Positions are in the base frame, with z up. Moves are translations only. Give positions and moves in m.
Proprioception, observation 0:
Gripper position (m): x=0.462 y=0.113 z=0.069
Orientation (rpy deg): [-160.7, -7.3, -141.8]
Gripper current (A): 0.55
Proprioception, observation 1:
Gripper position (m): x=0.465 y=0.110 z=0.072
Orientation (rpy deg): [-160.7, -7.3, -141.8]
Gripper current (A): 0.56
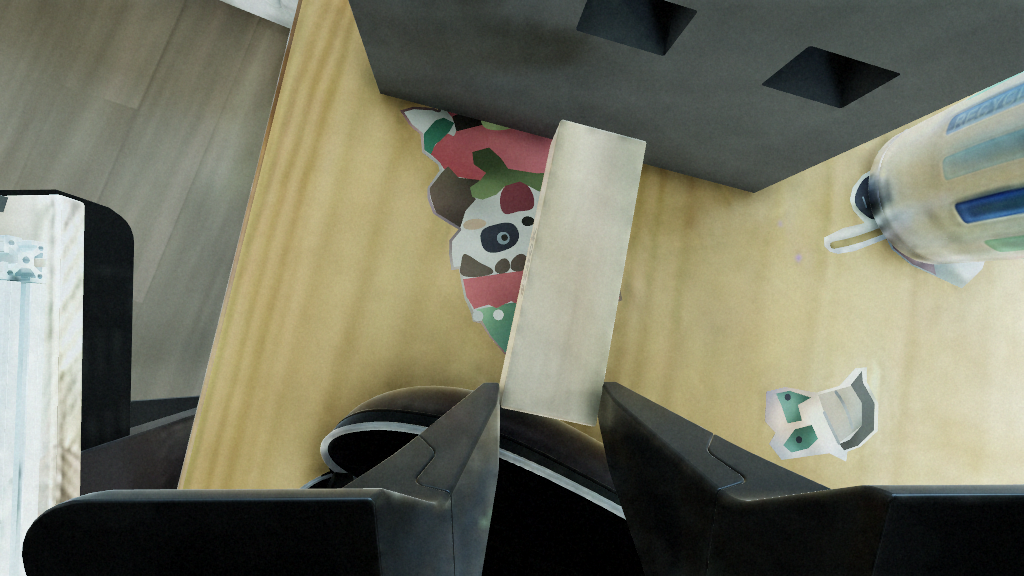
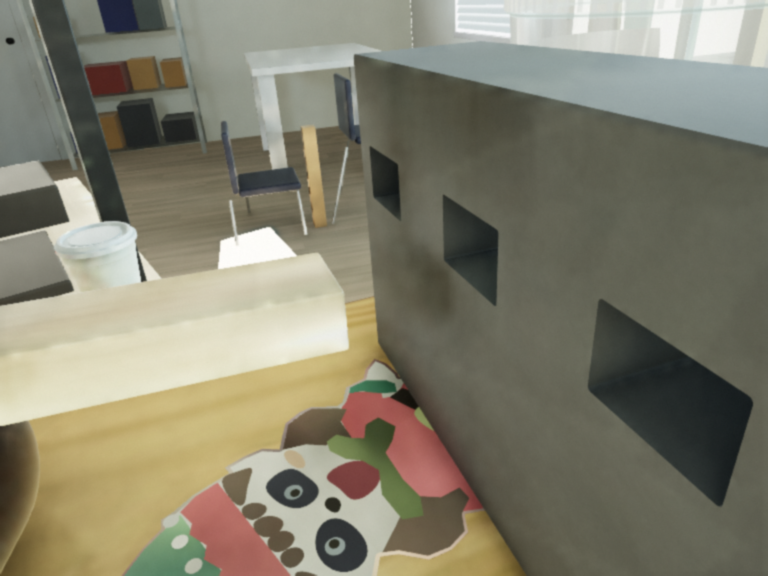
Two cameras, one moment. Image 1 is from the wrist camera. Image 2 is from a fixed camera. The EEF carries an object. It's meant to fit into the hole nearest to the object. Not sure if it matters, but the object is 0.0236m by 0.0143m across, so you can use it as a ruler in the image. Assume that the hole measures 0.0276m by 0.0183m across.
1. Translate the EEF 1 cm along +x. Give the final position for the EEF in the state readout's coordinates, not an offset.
x=0.475 y=0.110 z=0.072
